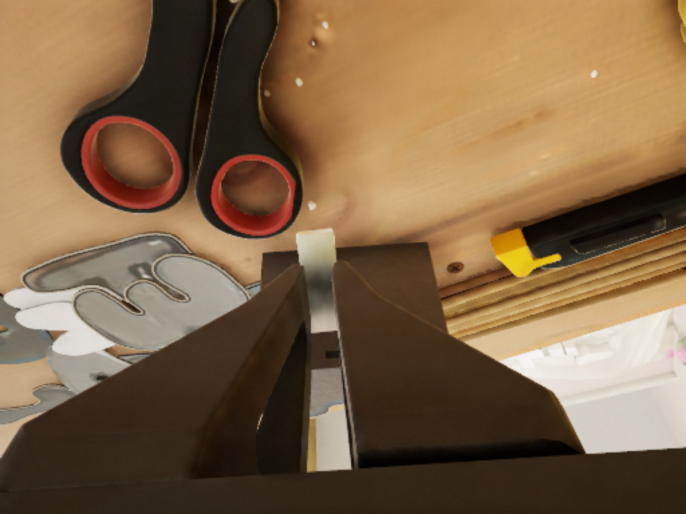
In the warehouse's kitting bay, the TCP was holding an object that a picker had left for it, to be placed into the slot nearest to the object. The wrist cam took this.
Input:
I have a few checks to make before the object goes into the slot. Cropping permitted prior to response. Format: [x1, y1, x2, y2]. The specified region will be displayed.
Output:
[250, 240, 470, 460]
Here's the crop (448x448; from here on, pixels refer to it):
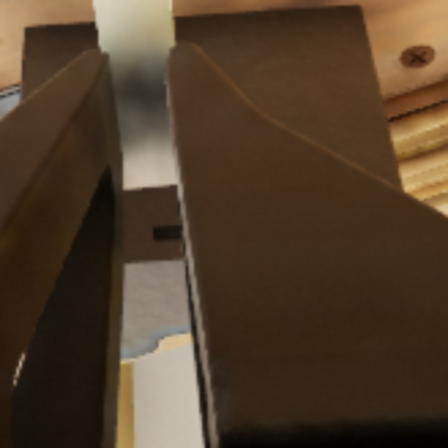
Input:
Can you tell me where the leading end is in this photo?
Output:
(155, 183)
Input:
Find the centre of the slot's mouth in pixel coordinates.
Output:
(184, 232)
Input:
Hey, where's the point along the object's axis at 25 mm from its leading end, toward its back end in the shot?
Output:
(133, 19)
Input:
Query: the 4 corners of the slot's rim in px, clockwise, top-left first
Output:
(152, 227), (215, 222), (216, 237), (153, 241)
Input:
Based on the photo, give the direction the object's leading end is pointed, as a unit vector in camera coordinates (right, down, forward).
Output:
[0.08, 0.81, 0.58]
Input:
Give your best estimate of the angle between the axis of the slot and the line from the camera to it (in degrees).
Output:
30 deg
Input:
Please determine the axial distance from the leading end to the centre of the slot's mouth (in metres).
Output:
0.027 m
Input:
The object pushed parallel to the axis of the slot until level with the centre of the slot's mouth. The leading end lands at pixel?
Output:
(166, 283)
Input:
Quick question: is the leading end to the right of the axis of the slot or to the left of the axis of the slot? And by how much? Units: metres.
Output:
left, 0.003 m
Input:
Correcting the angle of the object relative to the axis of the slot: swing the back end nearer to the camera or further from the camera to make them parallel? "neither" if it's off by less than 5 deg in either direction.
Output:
nearer
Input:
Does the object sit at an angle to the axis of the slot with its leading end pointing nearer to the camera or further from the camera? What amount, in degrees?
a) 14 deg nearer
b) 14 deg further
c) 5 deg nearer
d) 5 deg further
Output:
a
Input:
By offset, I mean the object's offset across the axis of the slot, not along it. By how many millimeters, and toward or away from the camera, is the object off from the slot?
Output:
8 mm toward the camera.
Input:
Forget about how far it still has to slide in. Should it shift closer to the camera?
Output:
No
